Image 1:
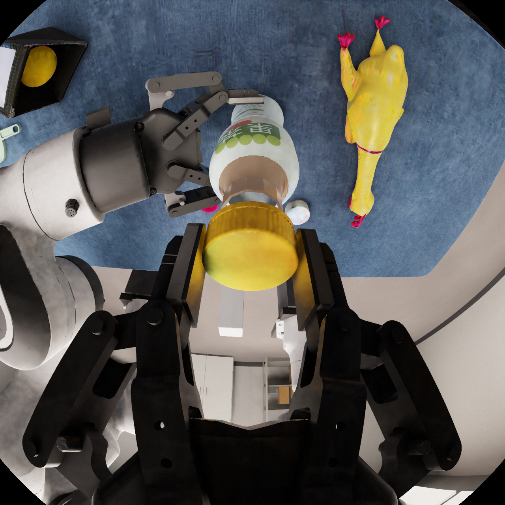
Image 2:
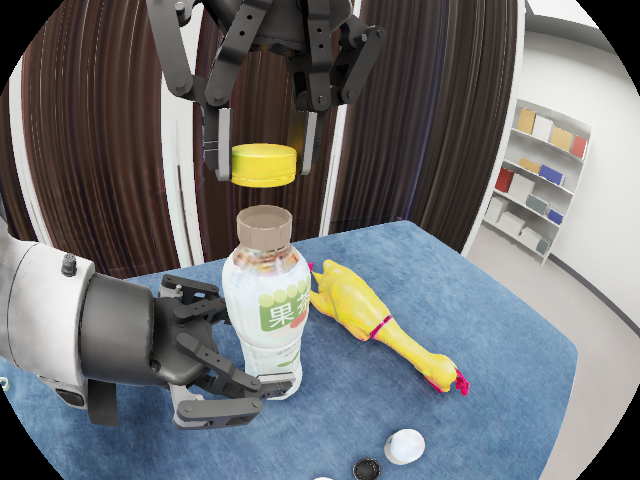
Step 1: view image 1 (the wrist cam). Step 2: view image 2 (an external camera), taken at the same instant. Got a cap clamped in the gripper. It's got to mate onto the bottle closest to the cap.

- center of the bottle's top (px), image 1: (251, 215)
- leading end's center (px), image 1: (250, 236)
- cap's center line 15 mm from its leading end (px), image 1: (250, 262)
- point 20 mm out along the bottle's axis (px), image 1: (251, 242)
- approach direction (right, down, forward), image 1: [0.01, -0.75, 0.66]
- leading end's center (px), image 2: (261, 176)
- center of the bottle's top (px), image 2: (264, 216)
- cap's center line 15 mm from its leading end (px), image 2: (262, 151)
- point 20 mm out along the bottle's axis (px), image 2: (265, 184)
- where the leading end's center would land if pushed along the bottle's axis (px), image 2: (260, 211)
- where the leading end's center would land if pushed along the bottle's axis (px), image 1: (251, 205)

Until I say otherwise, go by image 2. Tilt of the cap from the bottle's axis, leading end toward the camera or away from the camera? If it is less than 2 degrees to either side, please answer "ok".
ok

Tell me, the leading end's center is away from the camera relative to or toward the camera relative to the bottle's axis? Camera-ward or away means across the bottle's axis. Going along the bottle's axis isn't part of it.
away

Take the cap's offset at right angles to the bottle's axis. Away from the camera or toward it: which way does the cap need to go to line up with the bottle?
toward

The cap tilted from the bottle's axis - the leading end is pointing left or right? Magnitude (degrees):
0 degrees
